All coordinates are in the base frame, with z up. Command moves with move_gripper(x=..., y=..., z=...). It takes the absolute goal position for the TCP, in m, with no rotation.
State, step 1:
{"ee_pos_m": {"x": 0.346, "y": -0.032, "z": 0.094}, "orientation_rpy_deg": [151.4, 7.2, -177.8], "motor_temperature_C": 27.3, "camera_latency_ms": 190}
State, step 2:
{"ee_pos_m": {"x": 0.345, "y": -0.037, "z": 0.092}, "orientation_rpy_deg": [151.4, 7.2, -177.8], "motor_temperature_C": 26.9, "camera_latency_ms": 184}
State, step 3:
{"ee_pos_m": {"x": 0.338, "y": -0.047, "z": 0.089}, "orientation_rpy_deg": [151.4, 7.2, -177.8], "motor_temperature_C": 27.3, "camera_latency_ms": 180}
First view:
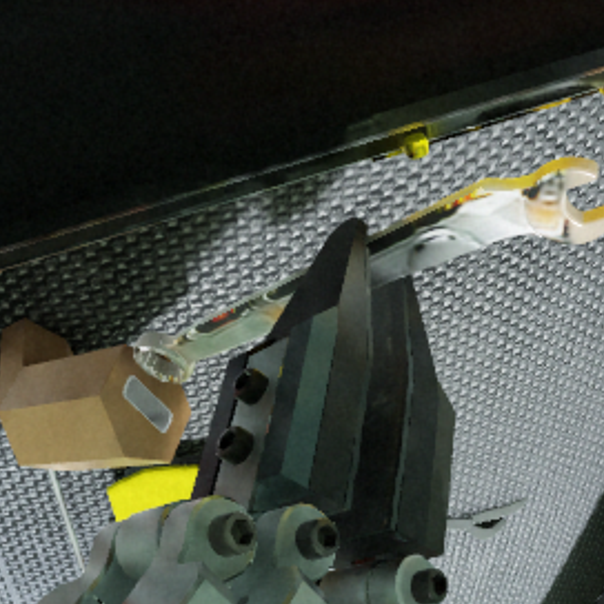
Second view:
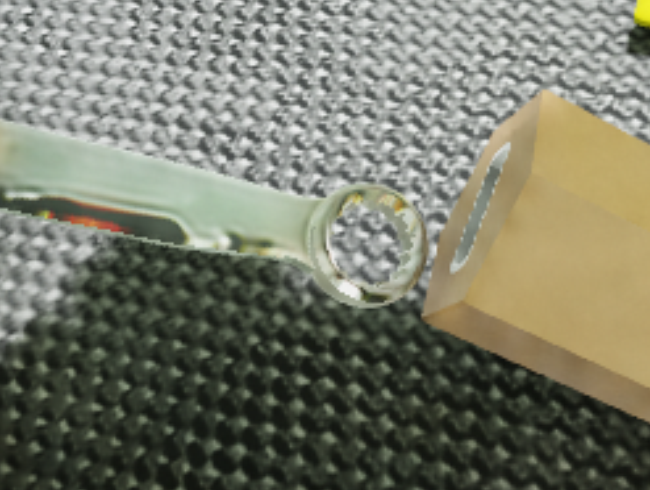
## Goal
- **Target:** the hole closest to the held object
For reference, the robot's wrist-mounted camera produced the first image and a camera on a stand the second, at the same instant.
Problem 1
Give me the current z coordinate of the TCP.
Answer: 0.089

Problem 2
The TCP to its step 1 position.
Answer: move_gripper(x=0.346, y=-0.032, z=0.094)
